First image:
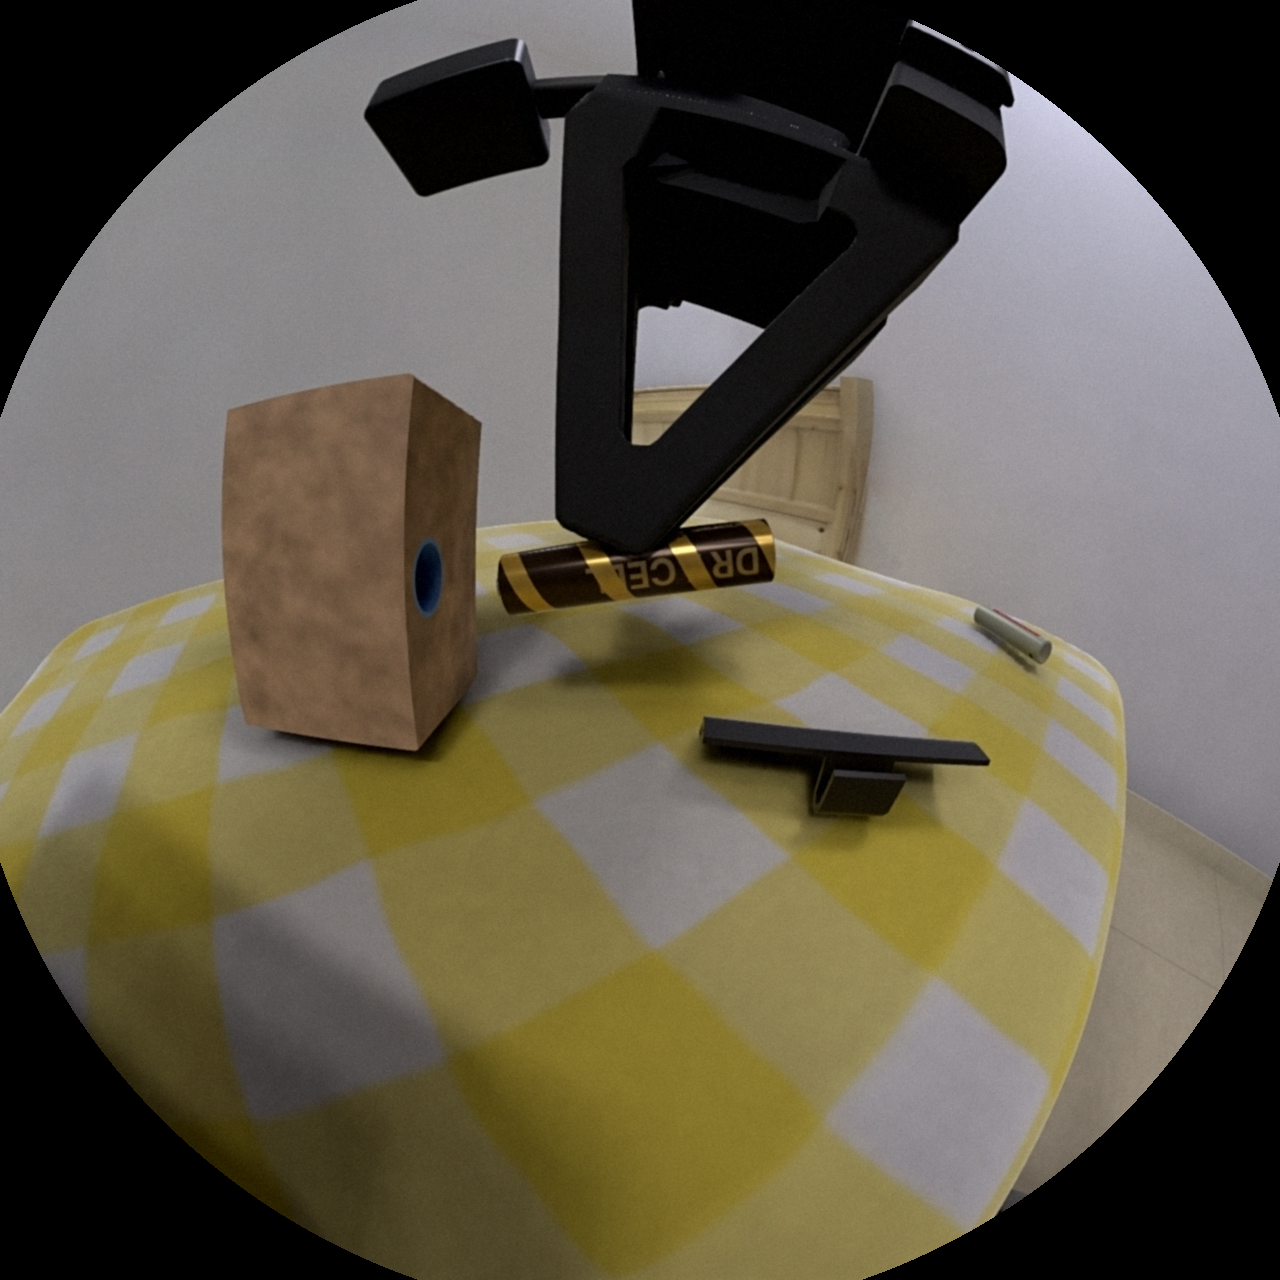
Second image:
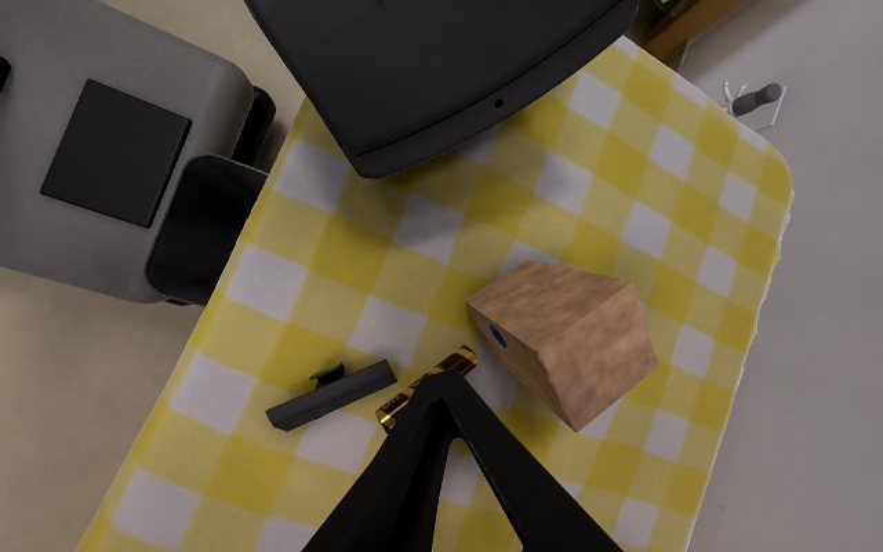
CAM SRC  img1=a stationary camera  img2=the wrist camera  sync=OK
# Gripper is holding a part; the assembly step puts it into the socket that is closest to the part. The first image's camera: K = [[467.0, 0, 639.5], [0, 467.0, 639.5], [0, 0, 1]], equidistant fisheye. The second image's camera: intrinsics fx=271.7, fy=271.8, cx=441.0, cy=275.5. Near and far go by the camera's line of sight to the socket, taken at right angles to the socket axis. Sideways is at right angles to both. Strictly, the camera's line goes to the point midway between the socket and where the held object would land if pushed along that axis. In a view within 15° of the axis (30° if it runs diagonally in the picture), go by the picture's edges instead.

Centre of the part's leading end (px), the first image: (500, 586)
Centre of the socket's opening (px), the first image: (429, 577)
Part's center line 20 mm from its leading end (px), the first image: (618, 568)
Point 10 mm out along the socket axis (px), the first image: (484, 578)
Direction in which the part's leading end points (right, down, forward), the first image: [-0.99, 0.13, 0.06]
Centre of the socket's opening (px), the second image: (497, 336)
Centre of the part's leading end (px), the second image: (473, 352)
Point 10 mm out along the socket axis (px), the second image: (478, 349)
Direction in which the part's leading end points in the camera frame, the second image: [0.79, -0.49, 0.36]
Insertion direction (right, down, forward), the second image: [0.84, -0.52, 0.16]
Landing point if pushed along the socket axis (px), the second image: (497, 336)
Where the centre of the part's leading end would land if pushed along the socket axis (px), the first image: (431, 585)
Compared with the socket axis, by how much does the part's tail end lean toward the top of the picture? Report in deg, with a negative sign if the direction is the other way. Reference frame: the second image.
-3
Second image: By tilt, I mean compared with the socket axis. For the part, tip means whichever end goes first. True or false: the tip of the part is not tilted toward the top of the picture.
False
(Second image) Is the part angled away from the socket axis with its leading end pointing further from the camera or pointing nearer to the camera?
Further
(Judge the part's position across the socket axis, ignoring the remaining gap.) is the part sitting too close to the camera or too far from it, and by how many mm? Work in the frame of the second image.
too far from the camera, 1.6 mm
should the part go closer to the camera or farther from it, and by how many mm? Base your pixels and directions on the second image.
closer to the camera, 1.6 mm
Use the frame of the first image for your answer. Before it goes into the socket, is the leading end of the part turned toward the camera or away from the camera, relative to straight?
away
